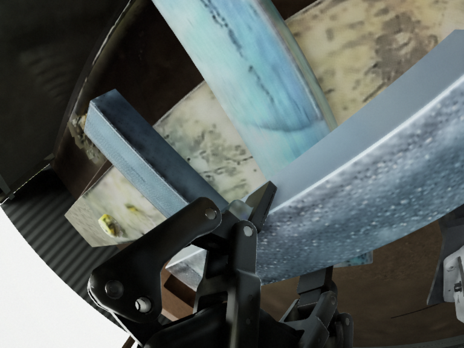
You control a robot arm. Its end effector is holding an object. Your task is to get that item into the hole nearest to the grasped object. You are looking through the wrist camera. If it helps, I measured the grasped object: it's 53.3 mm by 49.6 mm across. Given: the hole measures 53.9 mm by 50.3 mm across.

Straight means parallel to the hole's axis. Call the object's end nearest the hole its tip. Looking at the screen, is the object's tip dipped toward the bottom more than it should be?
Yes

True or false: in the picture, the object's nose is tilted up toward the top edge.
False

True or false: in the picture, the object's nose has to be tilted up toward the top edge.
True

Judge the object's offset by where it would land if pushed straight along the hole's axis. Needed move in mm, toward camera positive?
-5.4 mm

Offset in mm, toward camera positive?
5.4 mm

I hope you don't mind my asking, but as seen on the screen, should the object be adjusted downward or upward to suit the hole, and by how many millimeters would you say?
Downward, 18.9 mm

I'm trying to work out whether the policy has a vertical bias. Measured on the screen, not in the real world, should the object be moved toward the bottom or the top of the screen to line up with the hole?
Bottom

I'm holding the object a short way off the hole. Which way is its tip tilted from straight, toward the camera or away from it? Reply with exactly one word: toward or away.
away

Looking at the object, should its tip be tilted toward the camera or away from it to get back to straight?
toward

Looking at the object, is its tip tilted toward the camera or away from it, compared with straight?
away
